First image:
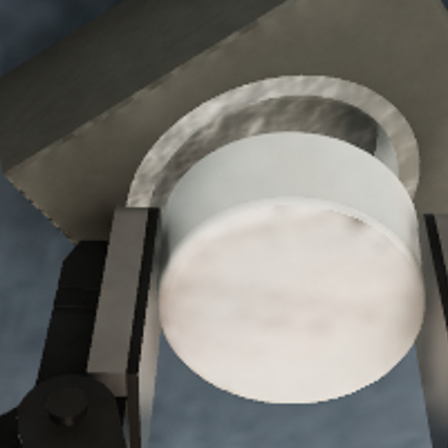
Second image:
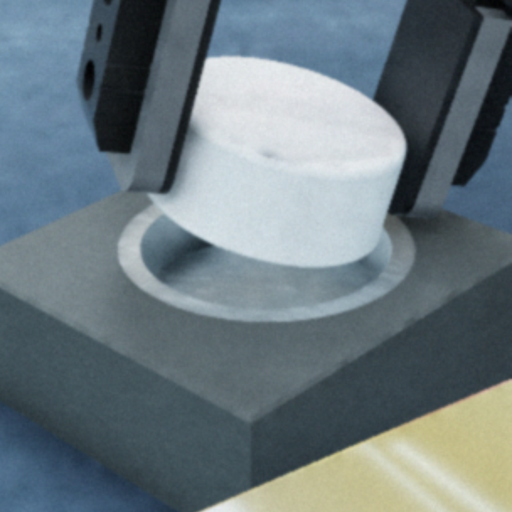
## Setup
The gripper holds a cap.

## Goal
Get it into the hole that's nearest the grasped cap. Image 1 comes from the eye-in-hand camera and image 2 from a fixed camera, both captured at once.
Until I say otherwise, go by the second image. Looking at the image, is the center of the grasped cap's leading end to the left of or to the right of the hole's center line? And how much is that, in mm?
0.8 mm left
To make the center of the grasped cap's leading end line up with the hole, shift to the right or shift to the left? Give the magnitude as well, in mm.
0.8 mm right
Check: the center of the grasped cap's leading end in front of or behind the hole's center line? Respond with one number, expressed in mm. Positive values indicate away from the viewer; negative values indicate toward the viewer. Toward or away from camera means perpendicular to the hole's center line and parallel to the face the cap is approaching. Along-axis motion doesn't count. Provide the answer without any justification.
1.6
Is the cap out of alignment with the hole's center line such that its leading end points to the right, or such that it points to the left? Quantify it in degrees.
15.5° left
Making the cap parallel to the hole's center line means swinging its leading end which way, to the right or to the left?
right
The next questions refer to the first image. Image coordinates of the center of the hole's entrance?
(275, 197)
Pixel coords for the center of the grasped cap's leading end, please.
(288, 236)
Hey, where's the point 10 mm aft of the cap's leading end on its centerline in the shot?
(289, 278)
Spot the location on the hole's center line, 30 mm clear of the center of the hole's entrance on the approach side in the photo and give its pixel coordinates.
(329, 336)
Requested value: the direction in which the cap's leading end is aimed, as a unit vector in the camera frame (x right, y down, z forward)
[0.03, -0.50, 0.87]
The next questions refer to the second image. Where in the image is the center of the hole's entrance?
(264, 244)
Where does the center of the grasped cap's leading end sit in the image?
(260, 201)
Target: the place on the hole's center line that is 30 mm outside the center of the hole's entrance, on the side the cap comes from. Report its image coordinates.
(264, 77)
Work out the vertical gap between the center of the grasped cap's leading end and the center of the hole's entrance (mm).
7.3
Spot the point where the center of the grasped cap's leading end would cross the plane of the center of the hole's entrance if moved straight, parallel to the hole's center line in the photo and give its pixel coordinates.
(260, 240)
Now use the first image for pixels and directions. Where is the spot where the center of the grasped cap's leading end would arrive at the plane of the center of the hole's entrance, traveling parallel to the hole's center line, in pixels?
(277, 205)
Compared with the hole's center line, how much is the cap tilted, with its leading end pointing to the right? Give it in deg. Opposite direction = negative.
12.5
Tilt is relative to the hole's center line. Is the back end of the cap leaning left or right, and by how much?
Left, 12.5°
